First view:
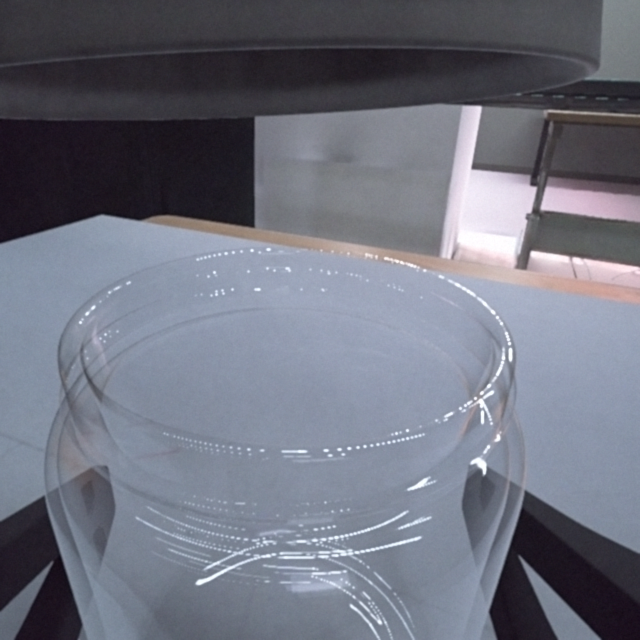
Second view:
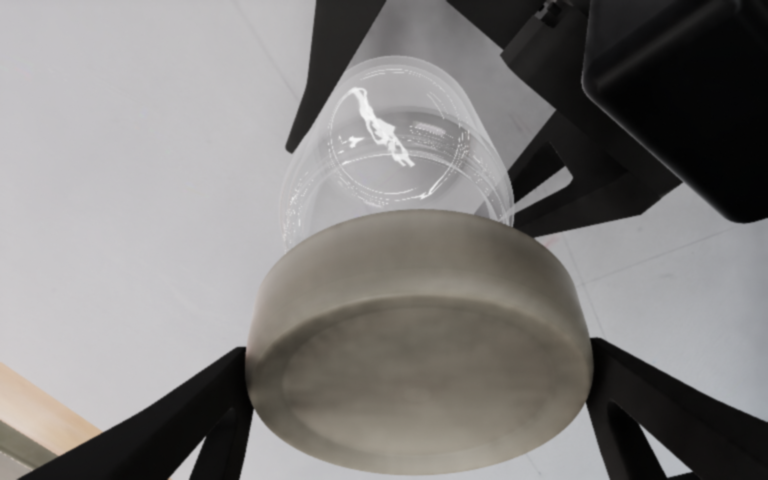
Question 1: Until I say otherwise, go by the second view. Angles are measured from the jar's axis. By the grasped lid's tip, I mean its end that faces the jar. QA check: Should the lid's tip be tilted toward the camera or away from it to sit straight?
The tip should be tilted 7° away from the camera.

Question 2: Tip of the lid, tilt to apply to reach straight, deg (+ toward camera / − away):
-7°

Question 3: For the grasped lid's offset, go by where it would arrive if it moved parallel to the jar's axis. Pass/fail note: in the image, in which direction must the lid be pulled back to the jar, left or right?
Left

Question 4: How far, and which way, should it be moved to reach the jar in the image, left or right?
4 mm left

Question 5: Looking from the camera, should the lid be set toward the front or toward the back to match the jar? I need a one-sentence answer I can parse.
It should be set toward the front.
